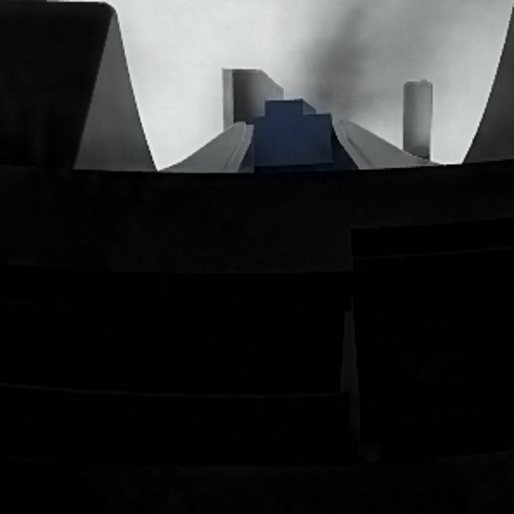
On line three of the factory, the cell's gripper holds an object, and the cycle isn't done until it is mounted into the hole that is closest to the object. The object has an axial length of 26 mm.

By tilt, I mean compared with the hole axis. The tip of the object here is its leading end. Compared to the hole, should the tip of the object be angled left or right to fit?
Right.

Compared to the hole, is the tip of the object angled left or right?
Left.

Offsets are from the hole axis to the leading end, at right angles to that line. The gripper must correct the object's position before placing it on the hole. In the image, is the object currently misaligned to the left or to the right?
To the right

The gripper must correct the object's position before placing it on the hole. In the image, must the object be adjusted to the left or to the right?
To the left
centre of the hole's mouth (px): (253, 119)
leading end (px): (292, 144)
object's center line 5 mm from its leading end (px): (293, 158)
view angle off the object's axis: 27.8 degrees
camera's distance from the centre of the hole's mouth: 20.0 cm
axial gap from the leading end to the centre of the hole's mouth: 8.4 mm
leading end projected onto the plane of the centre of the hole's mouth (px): (296, 122)
